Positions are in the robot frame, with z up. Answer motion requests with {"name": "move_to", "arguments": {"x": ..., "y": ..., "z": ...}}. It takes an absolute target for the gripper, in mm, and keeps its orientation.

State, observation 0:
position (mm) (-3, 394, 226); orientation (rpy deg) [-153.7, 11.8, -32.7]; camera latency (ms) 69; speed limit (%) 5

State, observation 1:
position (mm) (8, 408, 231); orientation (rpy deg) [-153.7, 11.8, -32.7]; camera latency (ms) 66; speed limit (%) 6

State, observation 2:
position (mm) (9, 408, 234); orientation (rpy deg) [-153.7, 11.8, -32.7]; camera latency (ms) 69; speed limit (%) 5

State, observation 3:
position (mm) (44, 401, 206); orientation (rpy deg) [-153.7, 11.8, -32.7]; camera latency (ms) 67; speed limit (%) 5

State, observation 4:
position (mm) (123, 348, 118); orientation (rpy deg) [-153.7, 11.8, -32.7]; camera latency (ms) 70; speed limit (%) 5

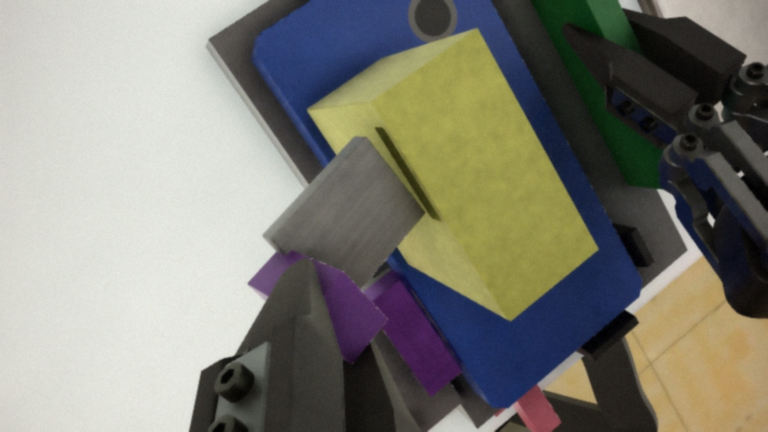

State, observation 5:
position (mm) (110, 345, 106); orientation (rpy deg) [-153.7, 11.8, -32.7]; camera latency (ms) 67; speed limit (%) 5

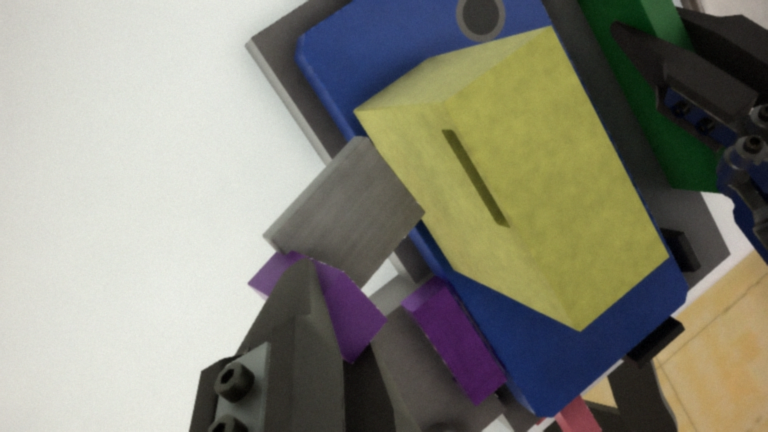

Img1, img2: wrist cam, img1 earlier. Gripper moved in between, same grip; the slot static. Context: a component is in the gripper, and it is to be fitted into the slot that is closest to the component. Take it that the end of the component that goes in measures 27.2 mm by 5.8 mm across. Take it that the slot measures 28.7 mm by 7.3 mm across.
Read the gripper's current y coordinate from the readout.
345 mm
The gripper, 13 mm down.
{"name": "move_to", "arguments": {"x": 110, "y": 345, "z": 93}}
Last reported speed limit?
5%
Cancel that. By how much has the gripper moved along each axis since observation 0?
(113, -49, -120)
